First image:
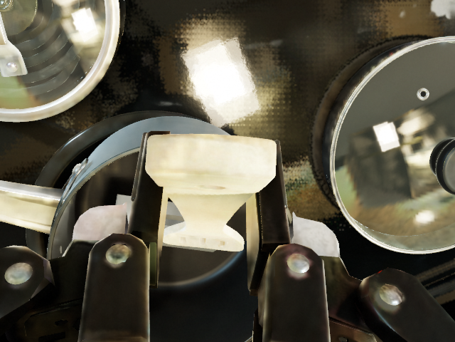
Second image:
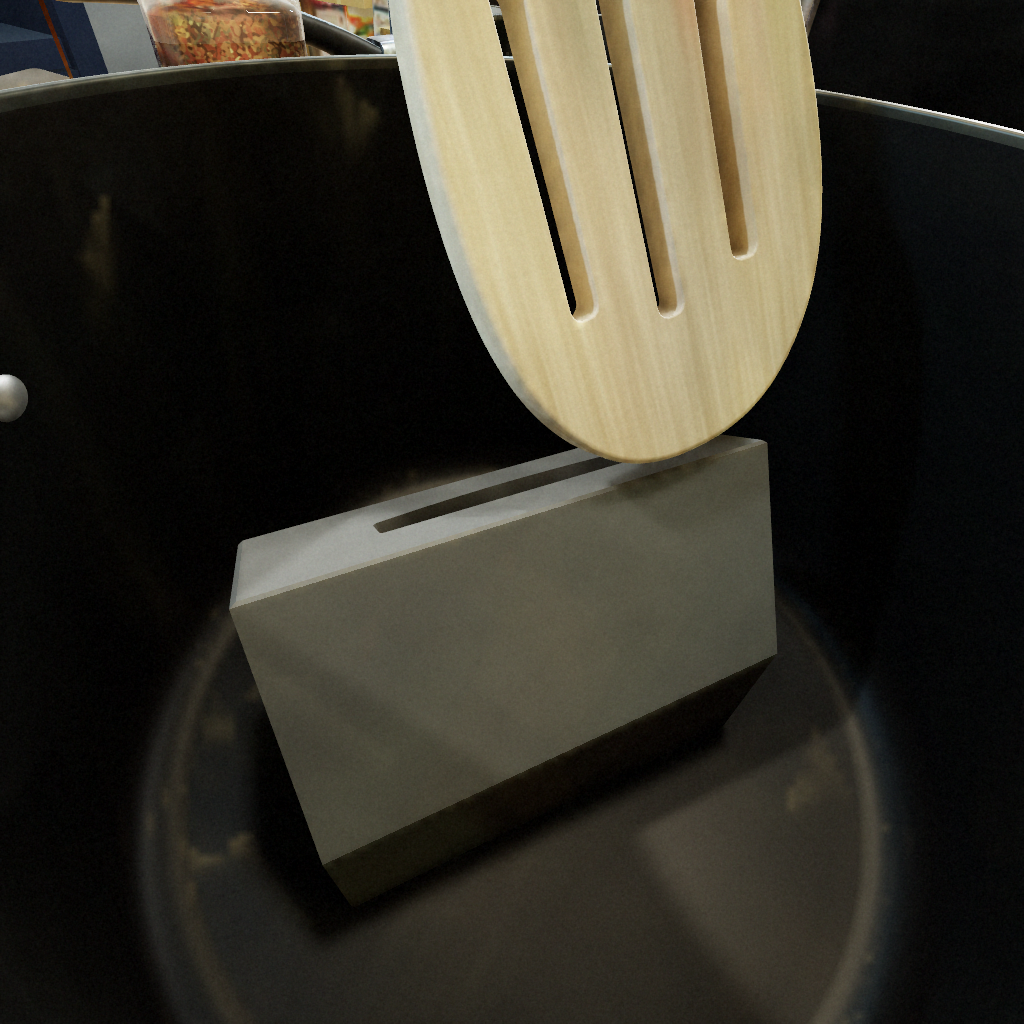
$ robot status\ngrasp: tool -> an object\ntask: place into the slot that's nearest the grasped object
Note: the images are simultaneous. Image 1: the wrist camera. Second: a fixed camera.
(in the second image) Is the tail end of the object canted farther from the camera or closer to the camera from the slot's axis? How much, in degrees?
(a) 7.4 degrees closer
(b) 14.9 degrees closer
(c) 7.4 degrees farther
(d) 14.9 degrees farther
a

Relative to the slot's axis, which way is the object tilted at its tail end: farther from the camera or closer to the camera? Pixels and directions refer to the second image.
closer

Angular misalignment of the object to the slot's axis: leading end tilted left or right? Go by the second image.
right

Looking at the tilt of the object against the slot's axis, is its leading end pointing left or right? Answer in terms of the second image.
right

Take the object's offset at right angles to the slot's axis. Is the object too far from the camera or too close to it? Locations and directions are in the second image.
Too close to the camera, by 3.2 mm.
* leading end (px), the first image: [201, 244]
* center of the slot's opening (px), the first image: [176, 221]
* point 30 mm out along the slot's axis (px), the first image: [181, 214]
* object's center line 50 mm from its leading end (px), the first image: [202, 239]
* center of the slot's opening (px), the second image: [527, 482]
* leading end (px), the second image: [687, 445]
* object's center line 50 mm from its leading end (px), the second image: [623, 81]
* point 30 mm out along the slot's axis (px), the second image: [495, 303]
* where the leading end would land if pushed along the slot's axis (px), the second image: [688, 465]
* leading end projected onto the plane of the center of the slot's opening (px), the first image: [201, 244]

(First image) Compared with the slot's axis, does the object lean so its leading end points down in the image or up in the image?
up

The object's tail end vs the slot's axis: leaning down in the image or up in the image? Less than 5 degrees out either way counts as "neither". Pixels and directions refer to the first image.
neither
